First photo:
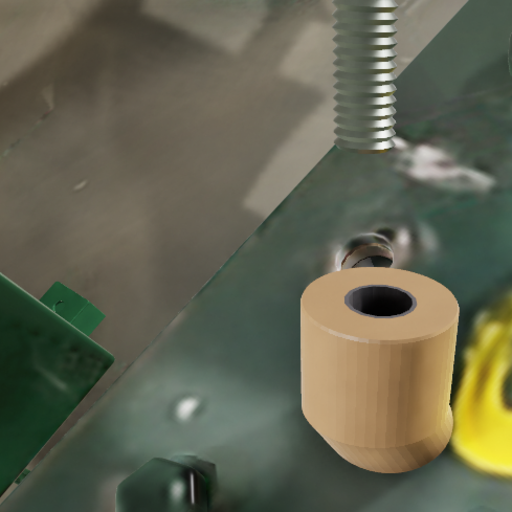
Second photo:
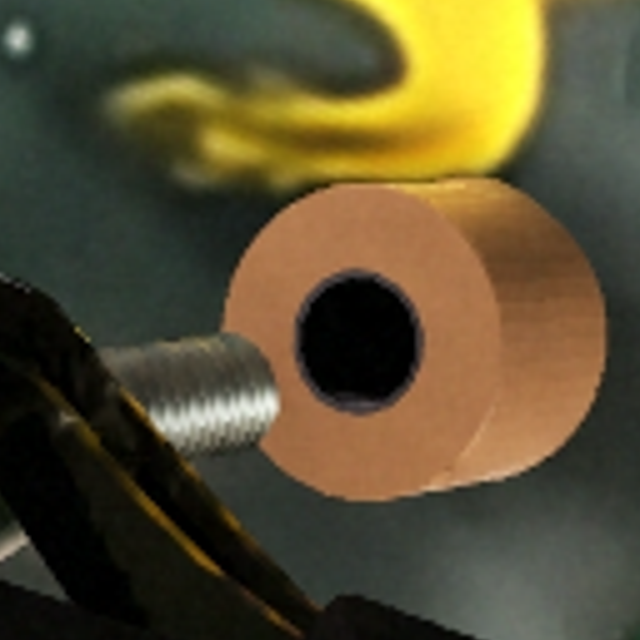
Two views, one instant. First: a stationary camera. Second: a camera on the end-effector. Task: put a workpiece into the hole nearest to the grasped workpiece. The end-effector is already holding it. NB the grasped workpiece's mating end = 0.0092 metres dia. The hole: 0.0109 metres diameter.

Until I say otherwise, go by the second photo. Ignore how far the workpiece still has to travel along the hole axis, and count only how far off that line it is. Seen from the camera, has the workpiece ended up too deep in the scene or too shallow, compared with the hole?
Too shallow

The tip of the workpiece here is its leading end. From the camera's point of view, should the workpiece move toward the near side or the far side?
Toward the far side.

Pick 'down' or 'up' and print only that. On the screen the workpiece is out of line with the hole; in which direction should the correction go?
up

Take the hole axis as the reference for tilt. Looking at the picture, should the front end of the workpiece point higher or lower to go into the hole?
lower

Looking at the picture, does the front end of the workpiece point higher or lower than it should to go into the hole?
higher

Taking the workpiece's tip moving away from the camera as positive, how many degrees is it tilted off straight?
-5°

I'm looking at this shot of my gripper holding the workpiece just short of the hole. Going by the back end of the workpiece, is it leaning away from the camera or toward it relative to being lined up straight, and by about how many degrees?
Away from the camera, 5°
